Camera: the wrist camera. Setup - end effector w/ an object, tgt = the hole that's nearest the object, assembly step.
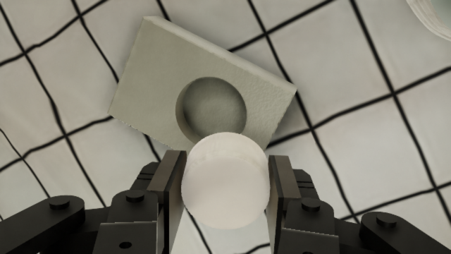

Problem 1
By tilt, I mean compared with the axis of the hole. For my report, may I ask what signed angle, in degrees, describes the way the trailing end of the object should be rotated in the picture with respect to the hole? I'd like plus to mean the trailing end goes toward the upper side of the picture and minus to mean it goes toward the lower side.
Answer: +6°
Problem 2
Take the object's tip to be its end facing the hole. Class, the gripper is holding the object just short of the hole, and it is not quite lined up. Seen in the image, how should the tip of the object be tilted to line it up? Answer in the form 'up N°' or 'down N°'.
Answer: down 6°
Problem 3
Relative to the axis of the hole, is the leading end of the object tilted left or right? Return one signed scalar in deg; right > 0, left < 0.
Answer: -11
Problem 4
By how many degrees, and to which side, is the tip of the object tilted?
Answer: 11° to the left
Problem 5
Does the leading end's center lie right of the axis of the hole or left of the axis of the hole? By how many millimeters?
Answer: Right, 13.8 mm
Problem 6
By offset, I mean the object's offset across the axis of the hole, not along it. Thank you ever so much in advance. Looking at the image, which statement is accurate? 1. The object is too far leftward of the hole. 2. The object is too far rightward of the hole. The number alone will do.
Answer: 2
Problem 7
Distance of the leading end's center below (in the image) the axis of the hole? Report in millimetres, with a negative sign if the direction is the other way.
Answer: +14.7
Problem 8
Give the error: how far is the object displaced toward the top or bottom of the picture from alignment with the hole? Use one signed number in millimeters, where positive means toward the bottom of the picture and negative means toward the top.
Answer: +14.7 mm
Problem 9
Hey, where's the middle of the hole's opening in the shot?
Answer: (210, 113)
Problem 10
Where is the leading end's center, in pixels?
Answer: (227, 170)
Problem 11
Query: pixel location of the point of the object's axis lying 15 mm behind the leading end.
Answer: (225, 190)
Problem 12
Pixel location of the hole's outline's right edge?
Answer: (246, 115)
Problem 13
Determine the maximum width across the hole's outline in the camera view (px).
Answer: 74 px
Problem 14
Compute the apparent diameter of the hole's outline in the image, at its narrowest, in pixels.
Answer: 69 px
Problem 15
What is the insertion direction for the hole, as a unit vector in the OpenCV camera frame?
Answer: [0.23, -0.26, 0.94]
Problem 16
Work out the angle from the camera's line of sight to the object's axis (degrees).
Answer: 27°
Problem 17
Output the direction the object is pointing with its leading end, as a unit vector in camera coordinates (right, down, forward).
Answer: [0.04, -0.37, 0.93]
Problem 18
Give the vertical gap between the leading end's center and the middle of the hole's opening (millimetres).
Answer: 27.7 mm
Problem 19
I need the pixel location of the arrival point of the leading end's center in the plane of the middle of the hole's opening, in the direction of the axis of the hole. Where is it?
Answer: (241, 147)
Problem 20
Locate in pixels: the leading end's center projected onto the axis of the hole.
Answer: (191, 130)
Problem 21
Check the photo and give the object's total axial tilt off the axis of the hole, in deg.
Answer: 12°
